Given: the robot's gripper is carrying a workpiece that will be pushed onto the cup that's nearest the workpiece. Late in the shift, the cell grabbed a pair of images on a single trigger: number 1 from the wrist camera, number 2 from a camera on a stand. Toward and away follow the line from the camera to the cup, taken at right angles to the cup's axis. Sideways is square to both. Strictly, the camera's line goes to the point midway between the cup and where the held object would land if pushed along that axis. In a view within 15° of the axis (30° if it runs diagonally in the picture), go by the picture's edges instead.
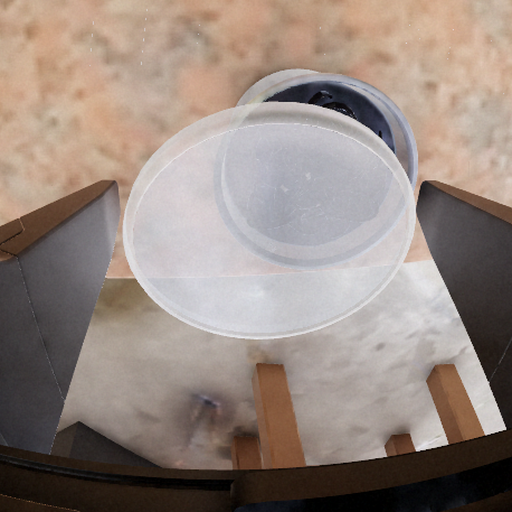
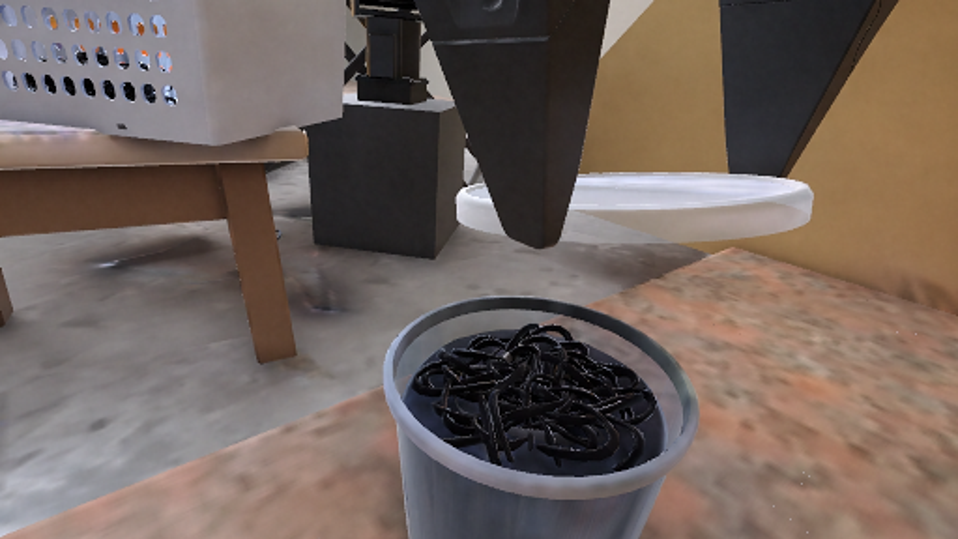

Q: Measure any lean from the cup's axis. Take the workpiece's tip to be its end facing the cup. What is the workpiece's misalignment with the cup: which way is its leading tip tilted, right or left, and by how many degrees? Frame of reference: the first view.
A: Right, 4 degrees
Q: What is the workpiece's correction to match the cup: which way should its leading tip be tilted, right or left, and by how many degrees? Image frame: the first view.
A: Left, 4 degrees
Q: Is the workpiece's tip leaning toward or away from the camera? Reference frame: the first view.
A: It's leaning toward the camera.
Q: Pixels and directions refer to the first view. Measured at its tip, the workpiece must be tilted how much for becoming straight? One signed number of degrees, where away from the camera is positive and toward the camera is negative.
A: +10°
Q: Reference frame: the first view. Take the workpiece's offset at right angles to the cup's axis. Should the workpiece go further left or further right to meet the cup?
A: right
